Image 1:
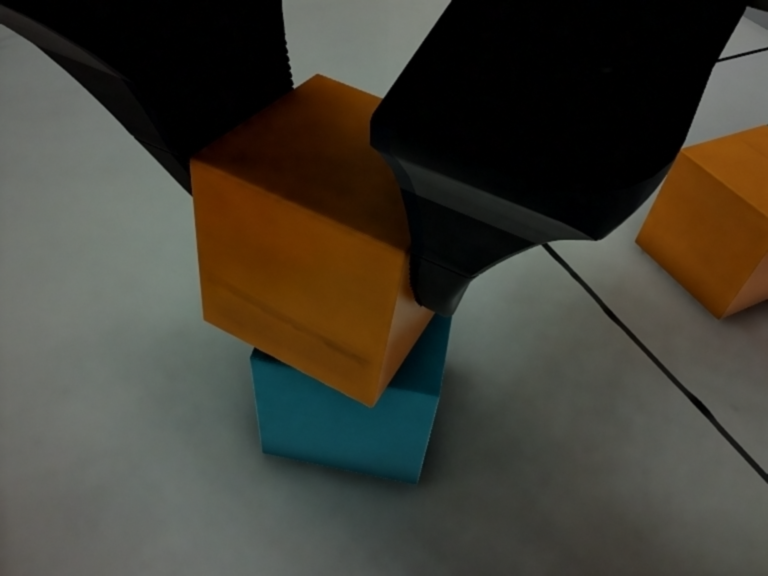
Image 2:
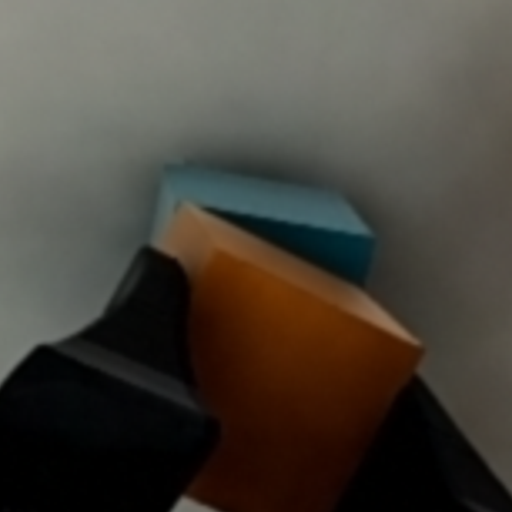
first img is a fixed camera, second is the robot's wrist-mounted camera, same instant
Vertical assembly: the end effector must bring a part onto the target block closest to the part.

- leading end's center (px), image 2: (224, 333)
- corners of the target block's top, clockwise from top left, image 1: (301, 232), (461, 262), (440, 398), (247, 359)
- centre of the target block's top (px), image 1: (363, 306)

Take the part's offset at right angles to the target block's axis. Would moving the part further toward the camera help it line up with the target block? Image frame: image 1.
No

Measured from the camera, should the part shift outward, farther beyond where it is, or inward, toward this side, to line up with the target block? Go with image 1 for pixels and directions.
Outward
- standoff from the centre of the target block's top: 3.1 mm

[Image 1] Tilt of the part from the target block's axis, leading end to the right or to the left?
left

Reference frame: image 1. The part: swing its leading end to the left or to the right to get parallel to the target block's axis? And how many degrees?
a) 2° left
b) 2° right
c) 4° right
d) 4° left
c

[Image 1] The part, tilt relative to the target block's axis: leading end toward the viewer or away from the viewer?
toward
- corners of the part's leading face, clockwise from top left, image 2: (182, 198), (360, 288), (264, 459), (87, 379)
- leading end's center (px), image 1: (334, 304)
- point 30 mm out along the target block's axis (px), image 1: (371, 203)

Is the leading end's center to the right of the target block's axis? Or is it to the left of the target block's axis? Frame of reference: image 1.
left

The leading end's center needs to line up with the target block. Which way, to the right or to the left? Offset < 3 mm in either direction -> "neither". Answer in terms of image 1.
right
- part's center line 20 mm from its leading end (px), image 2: (242, 366)

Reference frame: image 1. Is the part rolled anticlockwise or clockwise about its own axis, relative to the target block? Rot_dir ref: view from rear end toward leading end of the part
clockwise
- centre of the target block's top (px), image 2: (256, 317)
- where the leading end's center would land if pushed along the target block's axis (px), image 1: (334, 313)
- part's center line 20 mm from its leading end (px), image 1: (343, 234)
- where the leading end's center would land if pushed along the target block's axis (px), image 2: (223, 328)

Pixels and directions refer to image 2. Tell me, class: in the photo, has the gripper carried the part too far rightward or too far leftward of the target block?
It has carried it too far leftward.

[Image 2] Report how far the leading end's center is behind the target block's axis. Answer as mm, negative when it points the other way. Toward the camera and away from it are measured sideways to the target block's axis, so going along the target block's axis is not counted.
+0.1

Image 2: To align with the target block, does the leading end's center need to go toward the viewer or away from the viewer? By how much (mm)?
0.1 mm toward
